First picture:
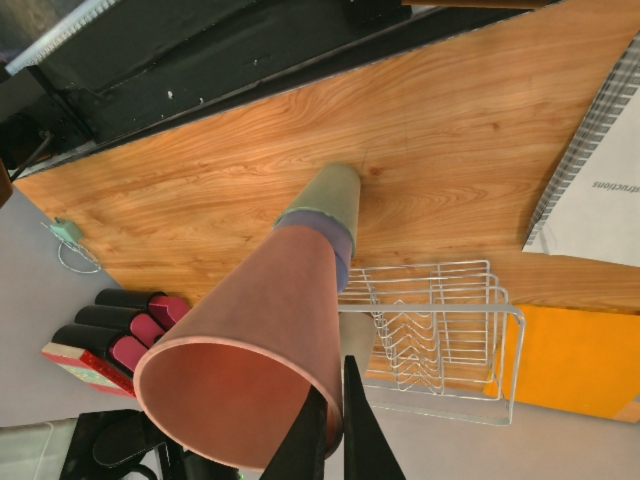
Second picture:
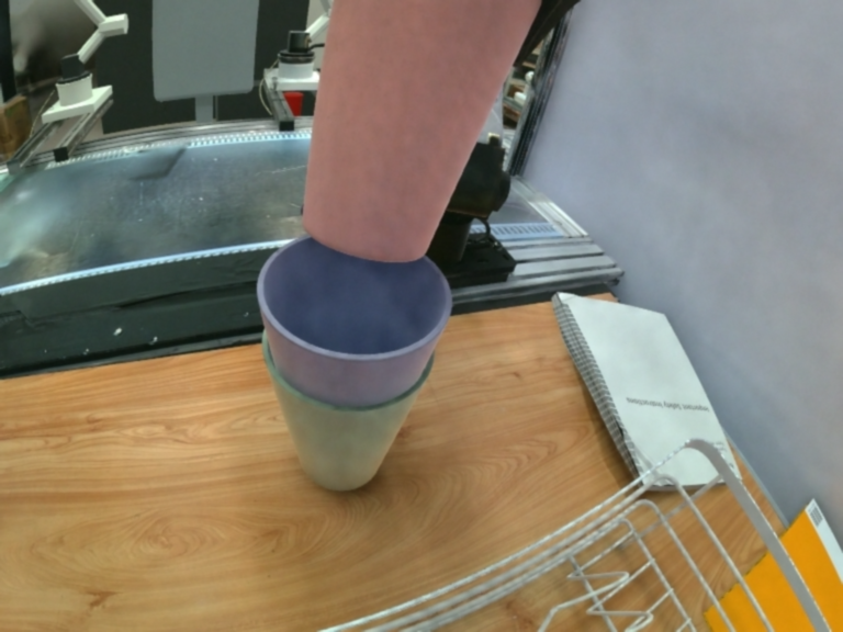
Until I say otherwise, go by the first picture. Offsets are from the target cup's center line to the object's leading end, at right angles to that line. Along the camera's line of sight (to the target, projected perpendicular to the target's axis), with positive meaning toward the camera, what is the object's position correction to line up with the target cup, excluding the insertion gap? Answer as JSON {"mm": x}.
{"mm": -24.3}
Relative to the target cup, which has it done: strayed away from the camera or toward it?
toward
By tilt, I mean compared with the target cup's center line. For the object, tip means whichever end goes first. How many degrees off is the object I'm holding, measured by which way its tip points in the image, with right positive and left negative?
-2°
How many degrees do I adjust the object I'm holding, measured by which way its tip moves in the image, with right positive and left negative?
2°
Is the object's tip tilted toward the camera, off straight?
No.
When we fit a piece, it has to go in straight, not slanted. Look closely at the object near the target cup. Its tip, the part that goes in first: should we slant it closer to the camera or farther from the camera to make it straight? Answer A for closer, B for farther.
A
